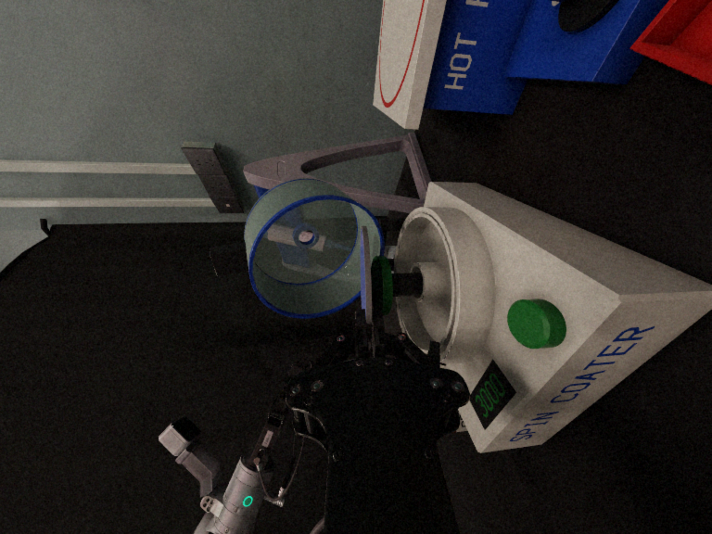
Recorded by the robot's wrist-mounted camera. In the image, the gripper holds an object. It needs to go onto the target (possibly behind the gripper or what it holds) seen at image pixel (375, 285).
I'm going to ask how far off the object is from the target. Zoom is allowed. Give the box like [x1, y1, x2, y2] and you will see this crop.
[260, 210, 440, 390]
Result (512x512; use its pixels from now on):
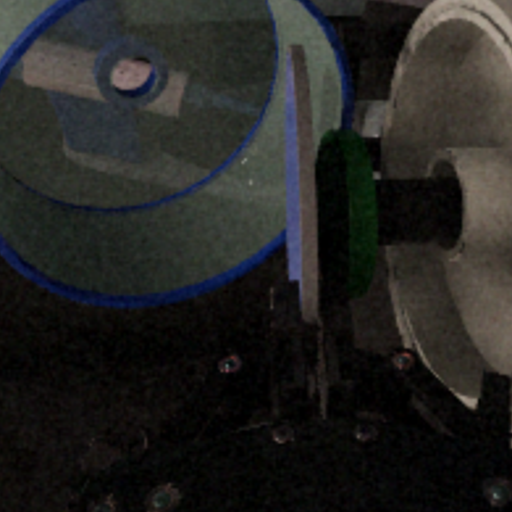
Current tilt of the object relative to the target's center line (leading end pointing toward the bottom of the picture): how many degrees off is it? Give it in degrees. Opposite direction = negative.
0.4
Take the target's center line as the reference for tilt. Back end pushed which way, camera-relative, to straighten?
Toward the camera.
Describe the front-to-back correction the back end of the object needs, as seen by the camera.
Leaning toward the camera
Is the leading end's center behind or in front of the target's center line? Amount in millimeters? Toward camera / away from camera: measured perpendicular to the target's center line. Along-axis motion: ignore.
Hard to tell from this view: probably between 4.0 mm in front and 12.0 mm behind. I'd look again from closer, or from another side.
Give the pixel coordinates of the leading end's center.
(303, 216)
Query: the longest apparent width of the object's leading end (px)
352
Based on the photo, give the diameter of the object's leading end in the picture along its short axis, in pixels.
21
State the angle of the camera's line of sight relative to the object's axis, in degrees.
86.7
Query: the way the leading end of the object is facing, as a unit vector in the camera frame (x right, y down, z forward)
[1.00, -0.03, 0.01]
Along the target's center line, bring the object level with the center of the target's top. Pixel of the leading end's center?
(327, 215)
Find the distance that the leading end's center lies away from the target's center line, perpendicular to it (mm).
3.3
